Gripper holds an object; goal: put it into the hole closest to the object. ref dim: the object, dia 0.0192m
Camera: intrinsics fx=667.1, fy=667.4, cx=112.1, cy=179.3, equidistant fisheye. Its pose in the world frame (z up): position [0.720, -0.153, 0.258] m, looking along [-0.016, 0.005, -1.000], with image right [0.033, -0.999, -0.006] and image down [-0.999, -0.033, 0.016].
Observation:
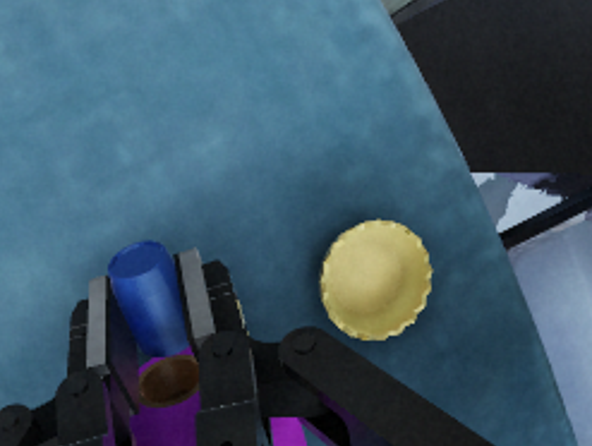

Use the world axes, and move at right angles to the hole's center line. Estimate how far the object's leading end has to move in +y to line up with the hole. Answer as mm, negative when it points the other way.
5.3
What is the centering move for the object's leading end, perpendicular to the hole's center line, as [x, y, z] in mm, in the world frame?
[-1.0, 5.3, -3.7]
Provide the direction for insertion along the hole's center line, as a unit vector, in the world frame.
[-0.86, -0.39, -0.32]
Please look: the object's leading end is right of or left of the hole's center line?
right
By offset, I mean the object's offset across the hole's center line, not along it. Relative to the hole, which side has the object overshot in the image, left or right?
Right
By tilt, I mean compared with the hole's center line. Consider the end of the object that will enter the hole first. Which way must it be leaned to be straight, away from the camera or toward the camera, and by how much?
Toward the camera, 5°
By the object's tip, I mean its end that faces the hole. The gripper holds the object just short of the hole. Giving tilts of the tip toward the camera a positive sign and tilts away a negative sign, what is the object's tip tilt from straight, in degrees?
-5°
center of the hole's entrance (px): [170, 380]
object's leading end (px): [169, 335]
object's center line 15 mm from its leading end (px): [152, 297]
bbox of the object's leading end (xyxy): [138, 313, 200, 358]
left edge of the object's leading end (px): [139, 347]
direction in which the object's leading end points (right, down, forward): [0.35, 0.84, 0.42]
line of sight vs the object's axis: 51 deg
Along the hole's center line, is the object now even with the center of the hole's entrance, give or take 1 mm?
no
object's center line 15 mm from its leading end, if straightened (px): [152, 294]
